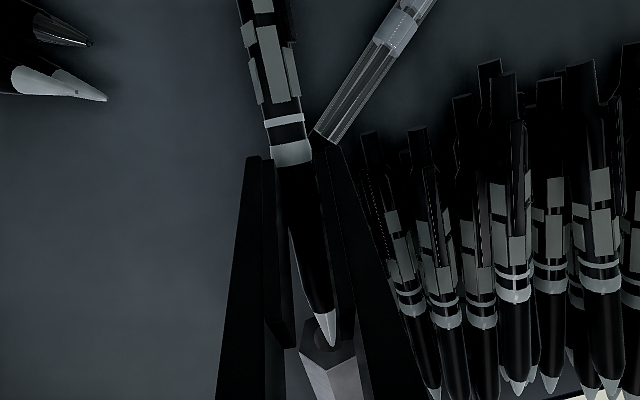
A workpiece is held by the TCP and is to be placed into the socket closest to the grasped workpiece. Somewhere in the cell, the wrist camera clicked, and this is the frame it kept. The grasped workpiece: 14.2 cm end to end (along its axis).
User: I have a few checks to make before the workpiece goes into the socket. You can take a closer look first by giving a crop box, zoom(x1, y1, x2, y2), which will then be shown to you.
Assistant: zoom(220, 190, 430, 400)
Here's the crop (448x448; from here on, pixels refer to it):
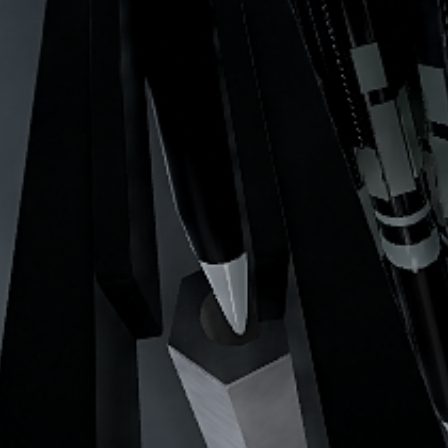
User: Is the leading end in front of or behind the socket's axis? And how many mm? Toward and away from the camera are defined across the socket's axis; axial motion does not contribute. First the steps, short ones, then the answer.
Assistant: Leading end at (240, 330), socket at (235, 311)
Gap along the axis ≈ 1.9 mm
Pushed straight in, it lands at (242, 337)
Its miss has a component of 26.6 px toward the viewer
Scale that way ≈ 5.79 px/mm
Offset = 26.6 / 5.79 = 4.6 mm
=> in front, 4.6 mm
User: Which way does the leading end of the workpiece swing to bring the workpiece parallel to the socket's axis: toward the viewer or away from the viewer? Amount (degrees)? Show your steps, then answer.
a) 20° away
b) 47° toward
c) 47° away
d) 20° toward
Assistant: If it were straight, the workpiece would be seen about 31° from end-on
It's seen about 51° from end-on
Its rear end leans 51 - 31 = 20° away from the viewer, so its leading end points toward the viewer
=> a
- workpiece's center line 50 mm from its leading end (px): (174, 27)
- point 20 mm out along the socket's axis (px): (213, 234)
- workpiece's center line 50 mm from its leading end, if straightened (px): (172, 90)
